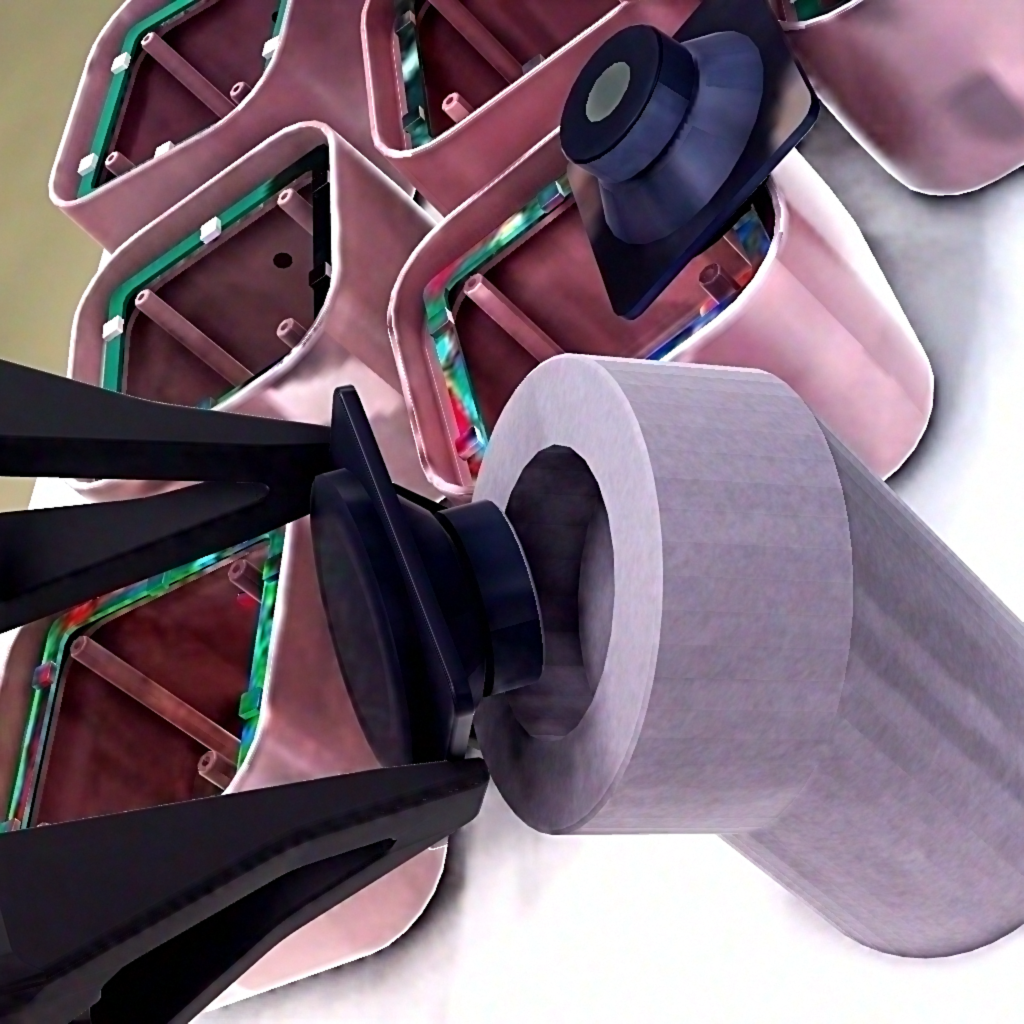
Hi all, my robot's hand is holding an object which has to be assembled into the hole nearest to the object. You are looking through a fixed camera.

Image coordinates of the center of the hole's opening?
(549, 592)
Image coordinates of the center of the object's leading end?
(512, 590)
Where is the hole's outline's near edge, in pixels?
(614, 595)
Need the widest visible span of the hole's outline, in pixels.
298 px
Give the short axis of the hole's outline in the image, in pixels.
123 px
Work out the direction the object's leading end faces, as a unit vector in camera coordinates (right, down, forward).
[0.94, -0.25, 0.25]
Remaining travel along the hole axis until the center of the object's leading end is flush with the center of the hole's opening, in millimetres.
5.8 mm
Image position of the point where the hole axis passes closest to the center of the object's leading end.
(513, 591)
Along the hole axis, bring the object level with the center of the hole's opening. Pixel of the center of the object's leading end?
(548, 591)
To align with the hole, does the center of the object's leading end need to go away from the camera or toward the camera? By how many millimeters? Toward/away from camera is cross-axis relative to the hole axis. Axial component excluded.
toward, 0.3 mm
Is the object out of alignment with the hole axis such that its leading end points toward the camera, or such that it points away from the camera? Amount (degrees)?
toward, 9 degrees
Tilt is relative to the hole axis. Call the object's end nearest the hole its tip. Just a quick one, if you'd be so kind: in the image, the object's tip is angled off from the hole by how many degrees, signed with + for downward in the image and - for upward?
-17°
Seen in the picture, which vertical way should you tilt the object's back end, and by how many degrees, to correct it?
Up, 17°
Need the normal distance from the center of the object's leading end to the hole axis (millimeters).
0.3 mm
